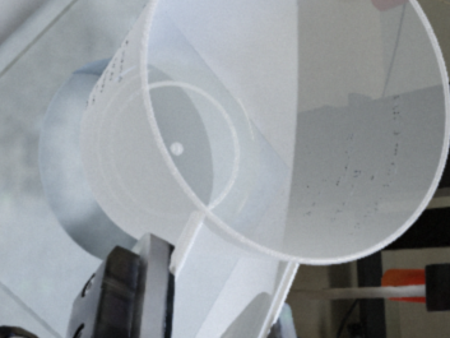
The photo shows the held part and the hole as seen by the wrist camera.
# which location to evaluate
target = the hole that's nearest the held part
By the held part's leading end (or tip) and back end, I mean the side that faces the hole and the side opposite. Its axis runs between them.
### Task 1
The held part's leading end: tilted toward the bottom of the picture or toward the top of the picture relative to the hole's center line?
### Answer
down
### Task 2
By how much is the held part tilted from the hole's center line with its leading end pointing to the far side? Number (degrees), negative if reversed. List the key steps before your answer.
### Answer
If it were straight, the held part would be seen about 40° from end-on
It's seen about 24° from end-on
Its back end leans 40 - 24 = 16° to the near side, so its leading end points to the far side
Answer: 16
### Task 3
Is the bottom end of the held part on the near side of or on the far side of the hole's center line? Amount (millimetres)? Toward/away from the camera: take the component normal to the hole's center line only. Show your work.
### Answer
Leading end at [175, 149], hole at [134, 159]
Gap along the axis ≈ 22.8 mm
Pushed straight in, it lands at [135, 158]
Its miss has a component of 1.0 px to the far side
Scale that way ≈ 2.29 px/mm
Offset = 1.0 / 2.29 = 0.4 mm
Answer: 0.4 mm to the far side
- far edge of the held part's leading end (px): [254, 128]
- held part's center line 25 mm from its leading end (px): [206, 134]
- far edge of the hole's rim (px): [210, 142]
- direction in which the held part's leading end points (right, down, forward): [-0.43, 0.21, 0.88]
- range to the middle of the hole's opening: 25.8 cm
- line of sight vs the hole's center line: 36°
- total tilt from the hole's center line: 17°
